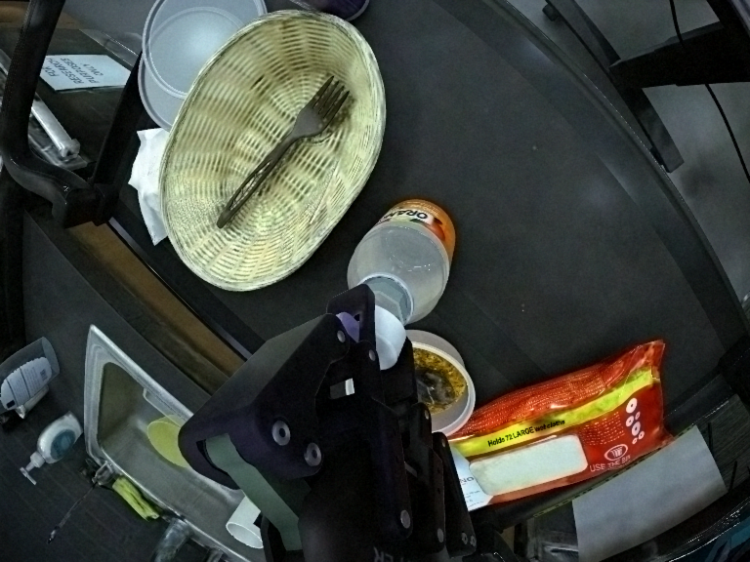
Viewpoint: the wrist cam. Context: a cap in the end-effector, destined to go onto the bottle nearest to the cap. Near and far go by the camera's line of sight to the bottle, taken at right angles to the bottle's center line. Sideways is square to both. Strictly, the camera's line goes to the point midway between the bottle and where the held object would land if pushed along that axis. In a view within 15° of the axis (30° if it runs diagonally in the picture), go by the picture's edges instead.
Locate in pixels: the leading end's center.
x=371, y=326
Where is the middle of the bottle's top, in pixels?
x=375, y=316
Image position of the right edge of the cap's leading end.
x=404, y=341
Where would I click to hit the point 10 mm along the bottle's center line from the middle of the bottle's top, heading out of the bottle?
x=370, y=326
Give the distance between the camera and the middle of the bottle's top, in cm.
19.1 cm
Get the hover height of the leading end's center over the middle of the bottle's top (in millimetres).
9 mm
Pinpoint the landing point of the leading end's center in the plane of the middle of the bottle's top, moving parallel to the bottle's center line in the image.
x=376, y=317
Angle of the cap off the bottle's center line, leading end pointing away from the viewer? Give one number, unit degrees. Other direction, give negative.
-22
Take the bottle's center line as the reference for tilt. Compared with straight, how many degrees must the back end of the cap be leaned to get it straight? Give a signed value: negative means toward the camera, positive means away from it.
-22°
